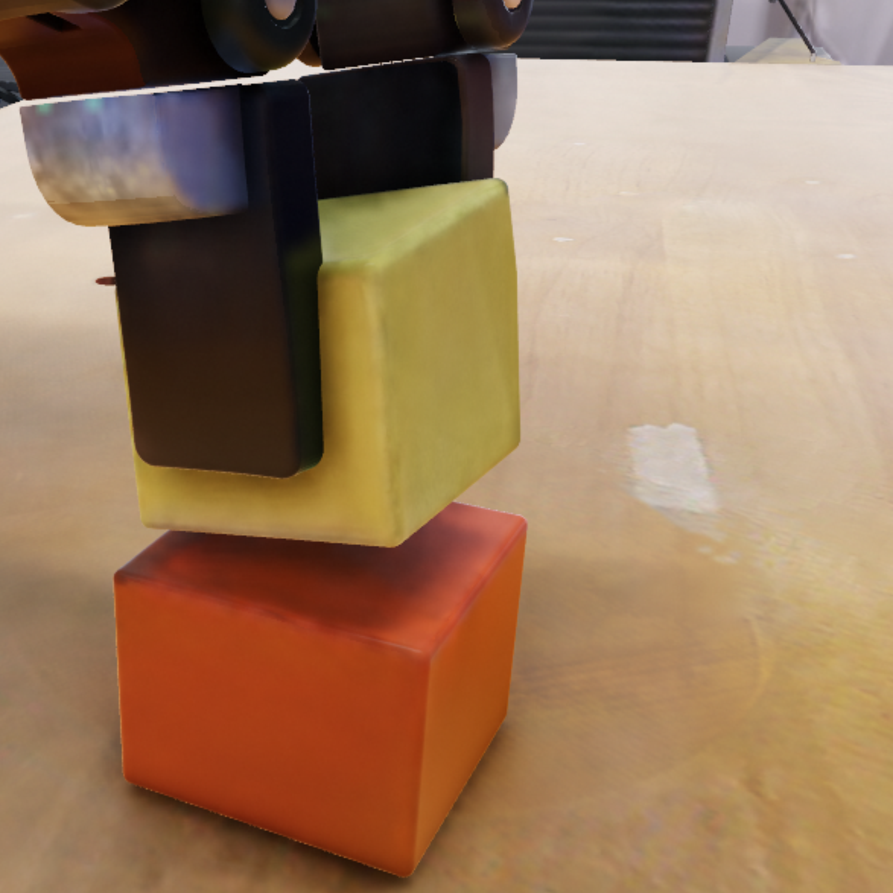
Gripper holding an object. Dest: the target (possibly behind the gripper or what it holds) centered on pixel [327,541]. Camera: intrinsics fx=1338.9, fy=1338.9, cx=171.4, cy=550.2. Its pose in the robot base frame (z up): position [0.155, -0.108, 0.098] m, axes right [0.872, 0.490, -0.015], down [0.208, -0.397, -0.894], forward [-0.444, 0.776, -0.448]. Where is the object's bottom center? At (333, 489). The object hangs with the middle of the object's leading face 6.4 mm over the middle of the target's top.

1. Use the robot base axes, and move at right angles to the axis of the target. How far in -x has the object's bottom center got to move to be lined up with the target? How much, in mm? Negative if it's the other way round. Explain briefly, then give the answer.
Move right ≈ -0.3 mm, along [0.93, 0.38, 0.00]
Move away from the camera ≈ -0.4 mm, along [-0.38, 0.93, 0.00]
x: -0.3 × 0.93 + -0.4 × -0.38 = -0.1 mm
Answer: +0.1
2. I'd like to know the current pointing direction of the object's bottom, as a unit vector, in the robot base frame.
[0.22, 0.01, -0.97]
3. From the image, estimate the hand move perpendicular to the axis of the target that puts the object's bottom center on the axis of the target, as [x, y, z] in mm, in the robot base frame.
[-0.1, -0.5, 0.0]
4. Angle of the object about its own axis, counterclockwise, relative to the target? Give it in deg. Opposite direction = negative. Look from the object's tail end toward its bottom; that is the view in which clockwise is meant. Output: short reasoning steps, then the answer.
Across its bottom, its midline runs from (215, 483) to (469, 495)
Matched to the target, that would run from (203, 492) to (479, 486)
So it's rolled about 9° clockwise
Answer: -9
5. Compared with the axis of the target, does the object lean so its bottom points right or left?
Right
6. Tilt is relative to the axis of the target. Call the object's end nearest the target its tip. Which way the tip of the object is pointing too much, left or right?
It points too much to the right.
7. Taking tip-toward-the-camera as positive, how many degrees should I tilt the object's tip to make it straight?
-4 degrees
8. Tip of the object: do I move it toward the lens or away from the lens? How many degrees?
Away from the lens, 4°
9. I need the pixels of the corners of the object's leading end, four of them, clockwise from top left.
(139, 531), (284, 441), (530, 446), (399, 552)
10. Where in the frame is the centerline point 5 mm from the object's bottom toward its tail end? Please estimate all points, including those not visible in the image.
(325, 447)
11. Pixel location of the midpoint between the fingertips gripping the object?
(320, 430)
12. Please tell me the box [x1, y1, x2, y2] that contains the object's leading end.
[139, 441, 530, 552]
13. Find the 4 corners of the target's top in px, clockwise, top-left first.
(104, 573), (254, 457), (534, 512), (427, 655)
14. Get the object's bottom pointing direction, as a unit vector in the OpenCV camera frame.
[0.21, 0.91, 0.35]
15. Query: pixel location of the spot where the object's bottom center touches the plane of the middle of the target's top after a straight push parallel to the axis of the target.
(330, 540)
